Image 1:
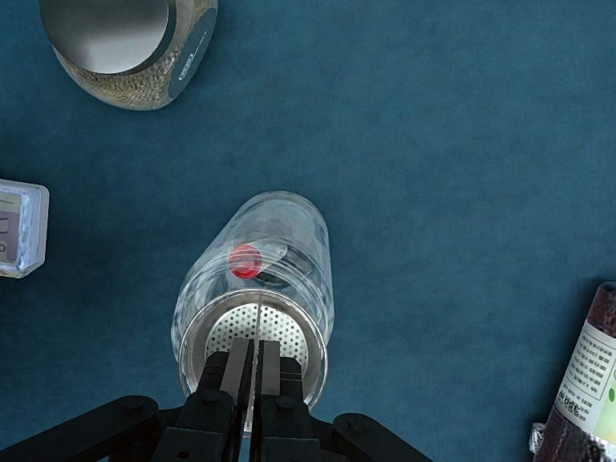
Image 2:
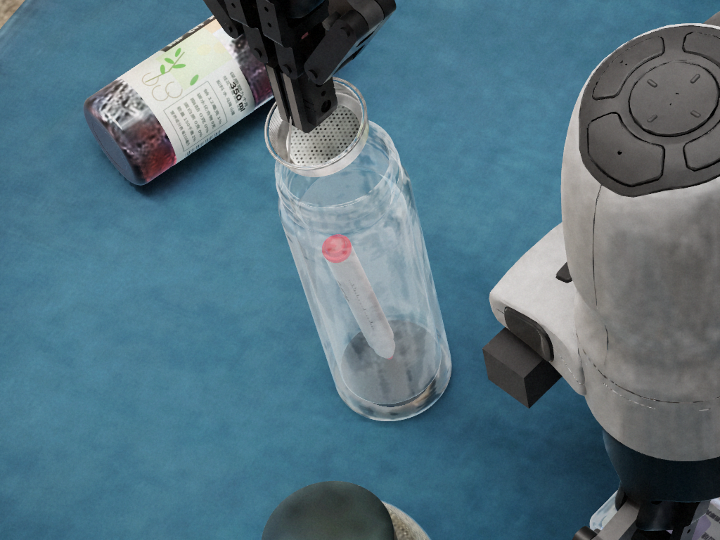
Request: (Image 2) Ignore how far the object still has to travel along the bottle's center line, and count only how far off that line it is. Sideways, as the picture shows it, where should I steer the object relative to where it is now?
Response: Further right
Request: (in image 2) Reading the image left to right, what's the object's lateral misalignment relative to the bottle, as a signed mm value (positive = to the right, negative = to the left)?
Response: -1.7 mm
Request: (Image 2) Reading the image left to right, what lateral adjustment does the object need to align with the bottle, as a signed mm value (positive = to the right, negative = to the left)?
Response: +1.7 mm
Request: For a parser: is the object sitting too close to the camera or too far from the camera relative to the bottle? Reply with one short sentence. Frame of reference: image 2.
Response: It is too far from the camera.
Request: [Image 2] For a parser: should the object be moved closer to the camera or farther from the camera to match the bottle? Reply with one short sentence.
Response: It should be moved closer to the camera.
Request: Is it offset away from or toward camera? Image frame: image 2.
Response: Away
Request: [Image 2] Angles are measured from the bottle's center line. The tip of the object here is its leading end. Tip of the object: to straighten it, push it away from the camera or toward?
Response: Toward
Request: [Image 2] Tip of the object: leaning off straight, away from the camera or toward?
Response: Away
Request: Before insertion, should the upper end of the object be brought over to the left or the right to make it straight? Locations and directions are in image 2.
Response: right
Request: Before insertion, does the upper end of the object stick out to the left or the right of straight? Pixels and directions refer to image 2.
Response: left
